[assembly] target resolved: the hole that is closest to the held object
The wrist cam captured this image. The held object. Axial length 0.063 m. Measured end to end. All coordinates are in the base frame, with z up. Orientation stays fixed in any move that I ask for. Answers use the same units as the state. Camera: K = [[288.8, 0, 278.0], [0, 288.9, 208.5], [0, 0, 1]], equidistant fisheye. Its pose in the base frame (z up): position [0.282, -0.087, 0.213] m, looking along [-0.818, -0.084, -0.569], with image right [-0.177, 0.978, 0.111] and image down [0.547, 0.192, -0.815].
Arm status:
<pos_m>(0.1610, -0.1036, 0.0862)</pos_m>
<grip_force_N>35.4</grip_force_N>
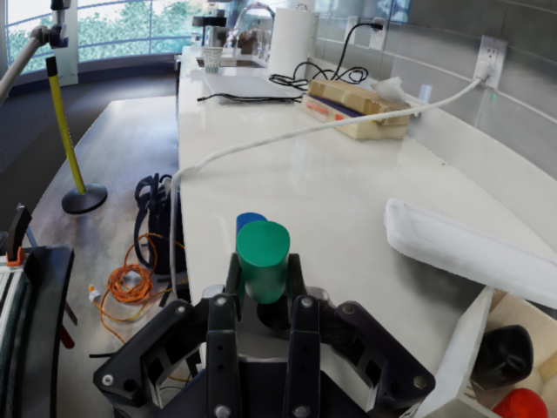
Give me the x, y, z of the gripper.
(0.1610, -0.1036, 0.0862)

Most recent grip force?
35.4 N

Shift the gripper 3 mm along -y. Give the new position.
(0.1610, -0.1066, 0.0862)
